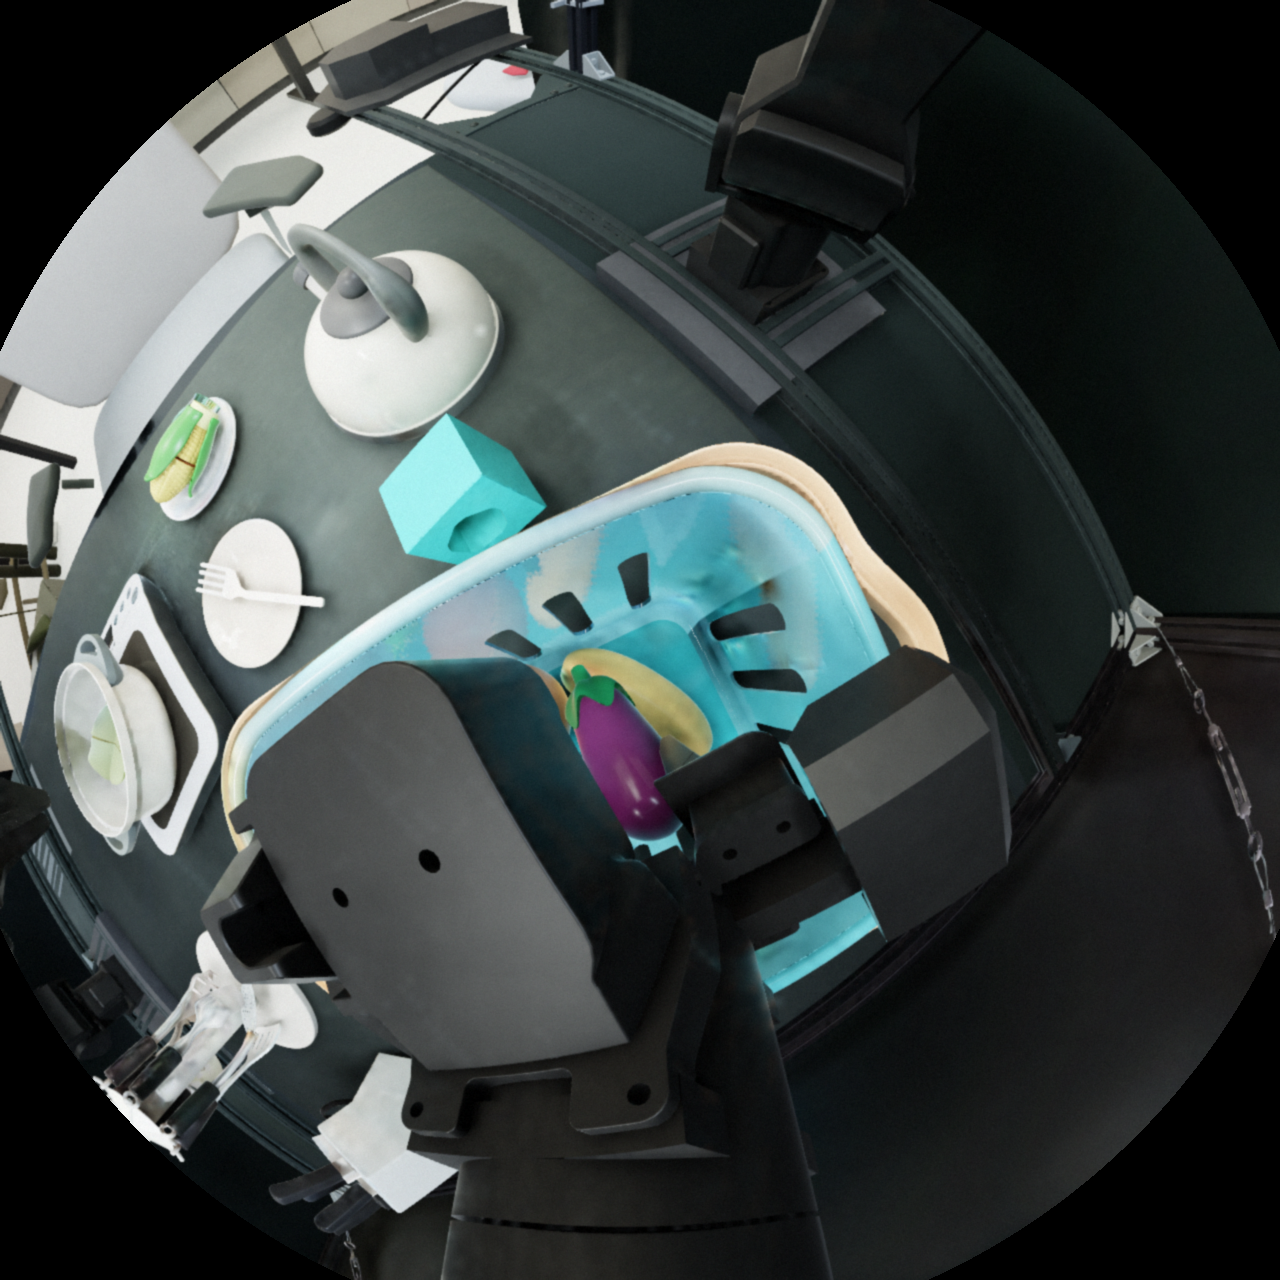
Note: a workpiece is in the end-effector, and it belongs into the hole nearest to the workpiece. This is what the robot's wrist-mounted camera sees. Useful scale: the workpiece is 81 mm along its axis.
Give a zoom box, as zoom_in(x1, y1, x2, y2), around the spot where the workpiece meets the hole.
zoom_in(350, 440, 850, 940)
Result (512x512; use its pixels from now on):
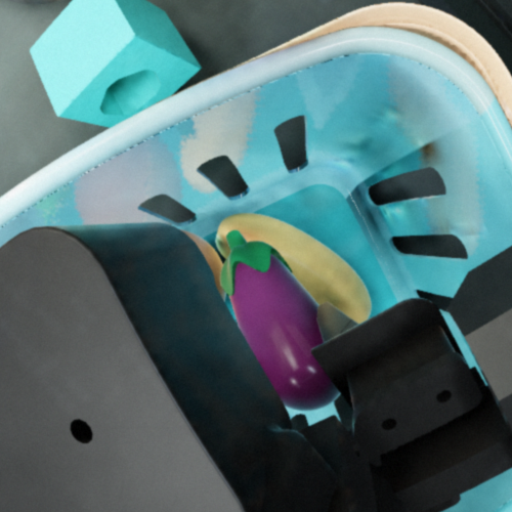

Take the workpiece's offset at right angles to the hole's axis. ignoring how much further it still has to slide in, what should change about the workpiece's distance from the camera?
make it closer

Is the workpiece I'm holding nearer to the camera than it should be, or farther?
It's farther than it should be.

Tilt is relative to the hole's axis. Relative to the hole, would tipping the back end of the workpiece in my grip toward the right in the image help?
Yes

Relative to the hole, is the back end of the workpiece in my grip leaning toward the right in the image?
No

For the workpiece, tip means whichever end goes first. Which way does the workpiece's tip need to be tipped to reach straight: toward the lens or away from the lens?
Toward the lens, by 16.7°.

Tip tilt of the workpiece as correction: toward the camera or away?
As correction, the tip should be tilted 16.7° toward the camera.
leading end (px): [231, 233]
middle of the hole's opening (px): [130, 93]
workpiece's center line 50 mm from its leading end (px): [286, 334]
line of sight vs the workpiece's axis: 60.5°
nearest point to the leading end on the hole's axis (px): [212, 234]
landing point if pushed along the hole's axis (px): [153, 102]
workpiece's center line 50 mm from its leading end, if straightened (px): [295, 334]
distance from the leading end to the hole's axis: 17.8 mm
